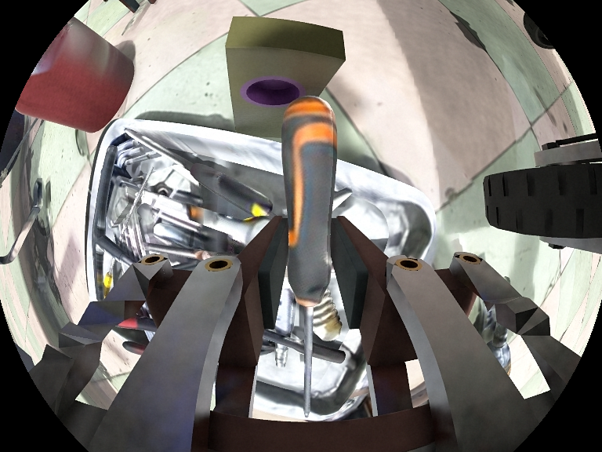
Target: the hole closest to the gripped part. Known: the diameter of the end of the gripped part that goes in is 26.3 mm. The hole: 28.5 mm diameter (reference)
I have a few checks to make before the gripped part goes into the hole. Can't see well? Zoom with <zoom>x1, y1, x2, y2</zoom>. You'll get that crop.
<zoom>140, 0, 440, 300</zoom>
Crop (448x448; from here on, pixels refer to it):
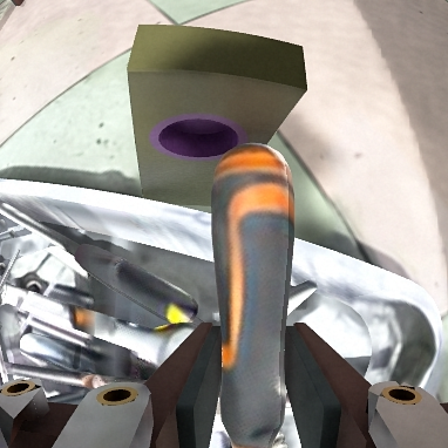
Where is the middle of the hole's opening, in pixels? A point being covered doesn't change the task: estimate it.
(198, 140)
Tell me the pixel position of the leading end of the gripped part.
(252, 148)
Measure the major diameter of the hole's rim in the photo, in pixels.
80 px
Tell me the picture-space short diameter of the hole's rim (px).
38 px
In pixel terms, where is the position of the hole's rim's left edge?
(158, 141)
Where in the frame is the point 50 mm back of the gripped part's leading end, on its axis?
(253, 288)
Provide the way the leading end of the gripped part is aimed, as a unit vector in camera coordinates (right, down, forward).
[0.00, -0.99, -0.15]
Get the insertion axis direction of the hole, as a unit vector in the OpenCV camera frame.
[0.01, -1.00, -0.09]
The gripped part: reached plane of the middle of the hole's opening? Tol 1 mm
No
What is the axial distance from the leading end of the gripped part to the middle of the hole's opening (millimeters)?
4.4 mm
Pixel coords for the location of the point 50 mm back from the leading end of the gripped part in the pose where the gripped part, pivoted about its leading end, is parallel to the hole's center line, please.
(251, 288)
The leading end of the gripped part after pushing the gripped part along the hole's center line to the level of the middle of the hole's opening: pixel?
(252, 138)
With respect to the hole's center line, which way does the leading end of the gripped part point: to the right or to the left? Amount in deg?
Left, 1°
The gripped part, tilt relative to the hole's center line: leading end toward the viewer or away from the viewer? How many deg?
Toward, 4°
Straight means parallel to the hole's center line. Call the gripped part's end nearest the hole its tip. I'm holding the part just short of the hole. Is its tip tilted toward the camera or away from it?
Toward the camera.
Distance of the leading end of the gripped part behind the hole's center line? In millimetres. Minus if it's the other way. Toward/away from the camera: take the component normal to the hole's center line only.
-2.1
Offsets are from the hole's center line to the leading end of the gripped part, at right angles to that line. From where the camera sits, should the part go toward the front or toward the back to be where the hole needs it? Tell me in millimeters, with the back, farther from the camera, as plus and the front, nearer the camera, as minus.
+2.1 mm
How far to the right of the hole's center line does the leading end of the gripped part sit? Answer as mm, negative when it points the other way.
19.0
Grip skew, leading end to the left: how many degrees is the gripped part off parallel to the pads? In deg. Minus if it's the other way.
0
